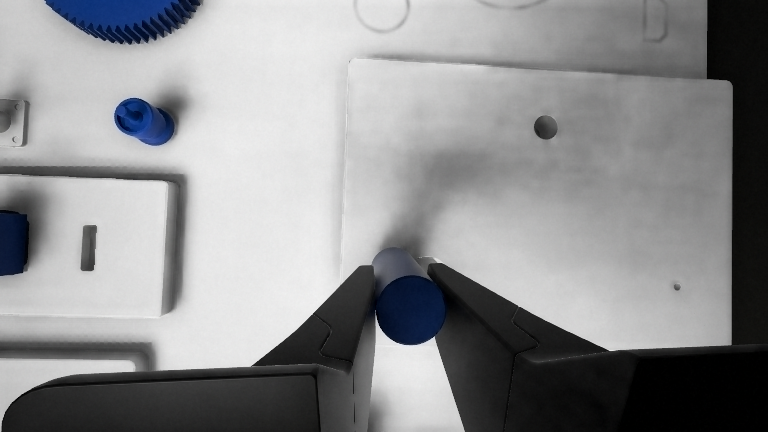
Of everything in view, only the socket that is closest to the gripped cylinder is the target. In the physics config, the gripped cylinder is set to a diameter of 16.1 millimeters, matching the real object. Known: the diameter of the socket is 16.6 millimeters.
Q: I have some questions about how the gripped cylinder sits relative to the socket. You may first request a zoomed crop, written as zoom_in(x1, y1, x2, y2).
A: zoom_in(320, 180, 540, 400)
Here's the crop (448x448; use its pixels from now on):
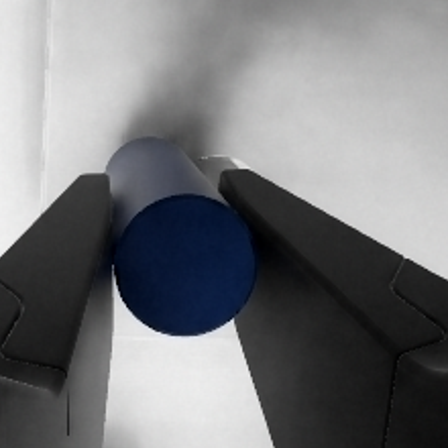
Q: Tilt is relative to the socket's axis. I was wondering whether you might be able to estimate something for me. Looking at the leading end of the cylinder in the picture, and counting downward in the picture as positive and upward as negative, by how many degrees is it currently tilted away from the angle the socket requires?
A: -4.6°
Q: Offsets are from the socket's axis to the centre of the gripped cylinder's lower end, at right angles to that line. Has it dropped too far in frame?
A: No
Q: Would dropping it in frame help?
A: Yes
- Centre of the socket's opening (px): [217, 203]
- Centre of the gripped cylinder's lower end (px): [149, 182]
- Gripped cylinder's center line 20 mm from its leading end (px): [160, 207]
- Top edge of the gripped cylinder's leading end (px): [149, 136]
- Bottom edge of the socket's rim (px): [217, 250]
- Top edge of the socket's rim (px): [217, 155]
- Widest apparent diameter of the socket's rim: 95 px
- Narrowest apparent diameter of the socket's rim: 92 px
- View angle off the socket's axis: 12.5°
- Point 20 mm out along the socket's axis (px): [240, 220]
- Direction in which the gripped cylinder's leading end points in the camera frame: [-0.06, -0.05, 1.00]
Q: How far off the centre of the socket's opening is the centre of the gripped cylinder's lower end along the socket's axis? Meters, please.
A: Hard to tell from nearly end-on: about 0.0000 to 0.0120 m. A side view would help.
